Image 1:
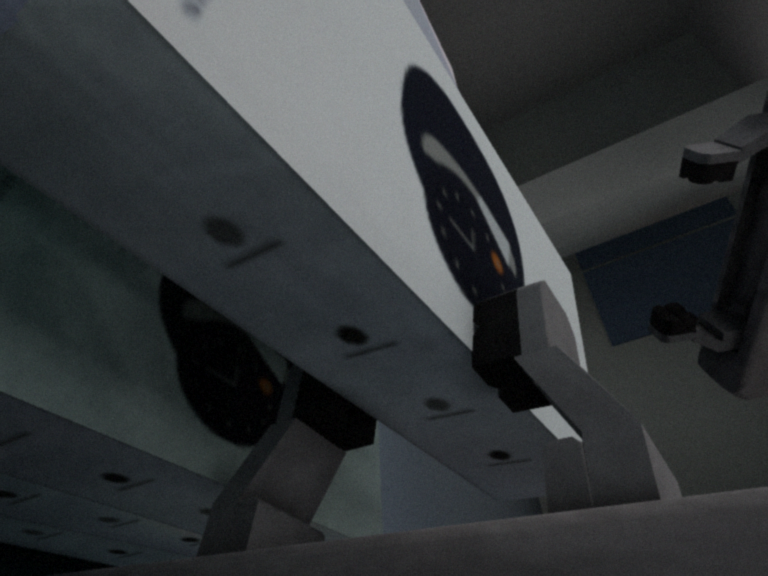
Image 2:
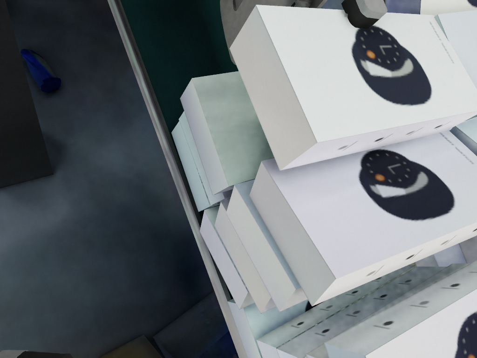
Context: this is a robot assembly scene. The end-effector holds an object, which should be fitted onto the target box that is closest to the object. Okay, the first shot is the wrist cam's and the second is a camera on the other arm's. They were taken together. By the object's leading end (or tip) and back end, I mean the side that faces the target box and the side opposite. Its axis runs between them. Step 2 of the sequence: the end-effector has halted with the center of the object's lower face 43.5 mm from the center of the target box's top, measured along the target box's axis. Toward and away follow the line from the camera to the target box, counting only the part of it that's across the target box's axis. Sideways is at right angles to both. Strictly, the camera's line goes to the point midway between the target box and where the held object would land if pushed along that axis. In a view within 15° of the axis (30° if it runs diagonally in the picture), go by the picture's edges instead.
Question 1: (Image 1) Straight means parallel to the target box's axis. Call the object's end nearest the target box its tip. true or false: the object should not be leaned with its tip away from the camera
true
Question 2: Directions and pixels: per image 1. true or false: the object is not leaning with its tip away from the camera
false
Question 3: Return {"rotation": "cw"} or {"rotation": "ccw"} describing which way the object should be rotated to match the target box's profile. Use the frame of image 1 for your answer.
{"rotation": "ccw"}
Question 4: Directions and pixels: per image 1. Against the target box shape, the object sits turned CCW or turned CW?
CW
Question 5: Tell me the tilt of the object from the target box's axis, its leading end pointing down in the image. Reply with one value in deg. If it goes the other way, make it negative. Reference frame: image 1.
-2
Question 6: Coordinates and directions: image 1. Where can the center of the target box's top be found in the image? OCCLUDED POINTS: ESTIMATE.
(242, 347)
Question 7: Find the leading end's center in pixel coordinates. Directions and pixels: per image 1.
(358, 256)
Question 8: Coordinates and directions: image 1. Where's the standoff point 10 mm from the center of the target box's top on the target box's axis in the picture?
(270, 335)
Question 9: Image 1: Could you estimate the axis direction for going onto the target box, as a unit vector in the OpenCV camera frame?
[-0.87, 0.35, 0.34]
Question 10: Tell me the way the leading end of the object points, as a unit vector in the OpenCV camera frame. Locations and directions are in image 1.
[-0.82, 0.29, 0.49]
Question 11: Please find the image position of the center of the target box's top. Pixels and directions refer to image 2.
(303, 110)
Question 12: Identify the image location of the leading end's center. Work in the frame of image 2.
(350, 95)
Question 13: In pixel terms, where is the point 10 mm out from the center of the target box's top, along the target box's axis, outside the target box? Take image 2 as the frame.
(310, 105)
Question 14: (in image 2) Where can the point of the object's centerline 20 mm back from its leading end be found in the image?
(372, 78)
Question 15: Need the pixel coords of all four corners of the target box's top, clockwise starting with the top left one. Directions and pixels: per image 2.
(191, 77), (360, 52), (392, 137), (228, 187)
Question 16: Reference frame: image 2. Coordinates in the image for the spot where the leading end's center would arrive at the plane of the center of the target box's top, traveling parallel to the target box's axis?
(313, 118)
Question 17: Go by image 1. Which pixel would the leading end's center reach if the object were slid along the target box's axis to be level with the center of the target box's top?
(230, 312)
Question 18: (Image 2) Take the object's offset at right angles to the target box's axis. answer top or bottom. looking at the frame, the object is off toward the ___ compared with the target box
bottom
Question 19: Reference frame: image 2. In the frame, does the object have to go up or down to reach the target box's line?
It has to go up in the frame.
